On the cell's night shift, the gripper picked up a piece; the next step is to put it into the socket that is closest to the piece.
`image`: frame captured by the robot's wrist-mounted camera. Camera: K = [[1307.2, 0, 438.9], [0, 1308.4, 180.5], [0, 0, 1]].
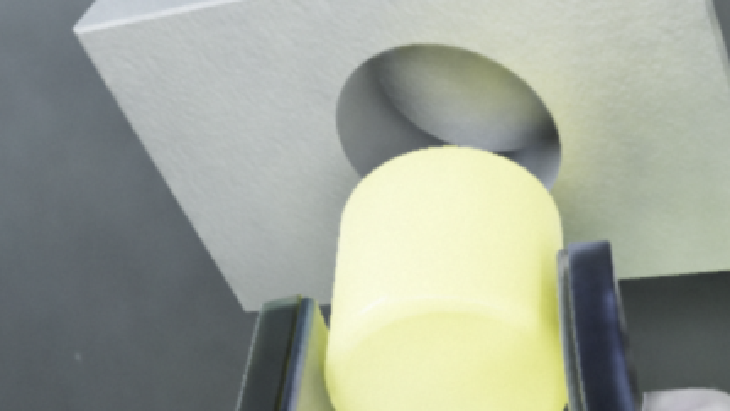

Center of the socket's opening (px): [446, 140]
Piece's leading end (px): [450, 235]
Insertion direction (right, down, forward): [0.25, -0.64, 0.72]
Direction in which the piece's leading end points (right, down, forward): [0.02, -0.61, 0.80]
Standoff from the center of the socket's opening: 8.0 mm
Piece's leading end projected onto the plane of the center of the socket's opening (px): [464, 197]
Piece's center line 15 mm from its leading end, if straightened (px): [422, 312]
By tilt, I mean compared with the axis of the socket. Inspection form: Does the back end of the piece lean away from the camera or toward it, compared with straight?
The back end leans 8° toward the camera.
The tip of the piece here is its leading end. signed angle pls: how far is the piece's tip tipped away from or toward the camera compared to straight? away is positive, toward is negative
+8°
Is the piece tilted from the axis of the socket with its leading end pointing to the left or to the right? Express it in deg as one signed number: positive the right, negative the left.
-12
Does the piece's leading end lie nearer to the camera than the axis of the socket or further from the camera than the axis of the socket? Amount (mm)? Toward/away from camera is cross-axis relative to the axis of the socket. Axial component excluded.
9.2 mm further
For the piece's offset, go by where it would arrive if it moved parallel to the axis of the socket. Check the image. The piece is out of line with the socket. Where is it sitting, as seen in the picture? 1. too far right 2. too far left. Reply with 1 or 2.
1
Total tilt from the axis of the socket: 14°
